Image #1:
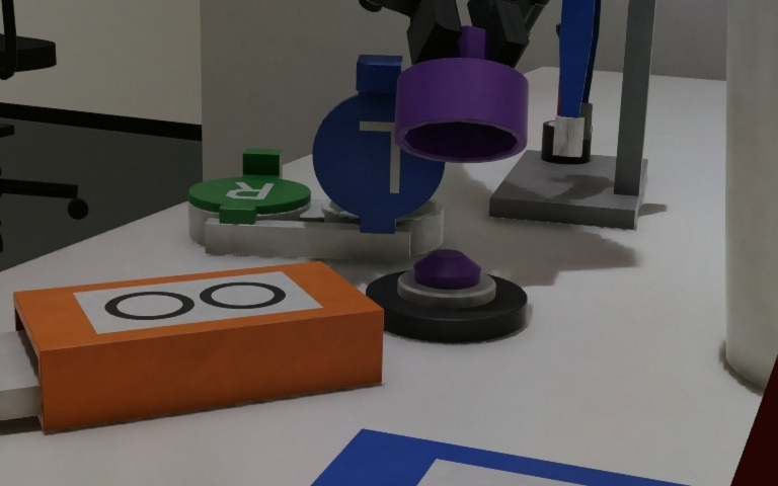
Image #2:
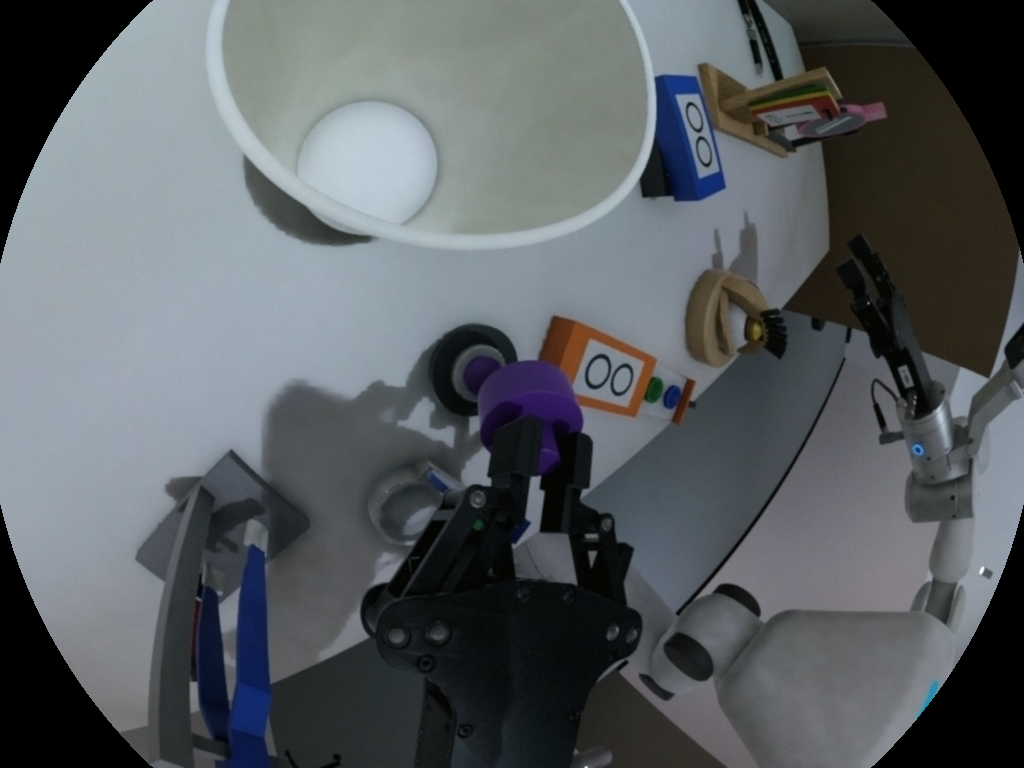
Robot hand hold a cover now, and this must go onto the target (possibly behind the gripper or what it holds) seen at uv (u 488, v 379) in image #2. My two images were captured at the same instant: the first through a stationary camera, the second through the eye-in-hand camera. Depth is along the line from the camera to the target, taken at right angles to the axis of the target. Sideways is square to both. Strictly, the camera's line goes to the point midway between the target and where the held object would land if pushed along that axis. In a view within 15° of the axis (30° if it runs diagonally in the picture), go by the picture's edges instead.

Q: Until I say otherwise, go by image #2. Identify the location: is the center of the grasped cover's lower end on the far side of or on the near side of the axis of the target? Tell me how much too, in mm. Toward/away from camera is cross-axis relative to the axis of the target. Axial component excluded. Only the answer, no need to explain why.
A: 2.0 mm to the near side

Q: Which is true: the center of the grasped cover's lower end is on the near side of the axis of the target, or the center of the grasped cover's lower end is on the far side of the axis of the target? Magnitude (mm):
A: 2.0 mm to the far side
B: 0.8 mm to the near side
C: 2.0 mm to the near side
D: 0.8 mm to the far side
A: C

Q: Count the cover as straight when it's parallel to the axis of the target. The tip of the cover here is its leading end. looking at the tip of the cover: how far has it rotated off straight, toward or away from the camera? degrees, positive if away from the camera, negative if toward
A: +7°

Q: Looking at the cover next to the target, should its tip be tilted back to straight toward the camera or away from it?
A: Its tip should be tilted back toward the camera.

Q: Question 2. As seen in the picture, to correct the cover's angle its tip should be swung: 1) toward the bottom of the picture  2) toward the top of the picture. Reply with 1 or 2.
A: 1

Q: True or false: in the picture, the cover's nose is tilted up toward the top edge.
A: True
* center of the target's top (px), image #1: [447, 253]
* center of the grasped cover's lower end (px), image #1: [460, 142]
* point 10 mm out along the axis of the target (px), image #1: [449, 220]
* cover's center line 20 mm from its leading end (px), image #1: [463, 77]
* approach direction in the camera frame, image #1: [-0.03, 0.96, 0.27]
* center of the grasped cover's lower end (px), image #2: [525, 398]
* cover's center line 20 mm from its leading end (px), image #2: [533, 435]
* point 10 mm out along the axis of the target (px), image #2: [499, 385]
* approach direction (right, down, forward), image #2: [-0.51, -0.30, 0.80]
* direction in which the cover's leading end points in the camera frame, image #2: [-0.11, -0.63, 0.77]
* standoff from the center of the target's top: 33.3 mm
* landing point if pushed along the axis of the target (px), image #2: [487, 375]
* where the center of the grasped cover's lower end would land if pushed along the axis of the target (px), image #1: [455, 254]

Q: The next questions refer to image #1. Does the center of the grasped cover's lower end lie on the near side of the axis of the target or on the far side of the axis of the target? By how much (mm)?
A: 0.7 mm to the near side

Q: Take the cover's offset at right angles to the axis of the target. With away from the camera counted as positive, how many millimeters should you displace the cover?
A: 0.7 mm
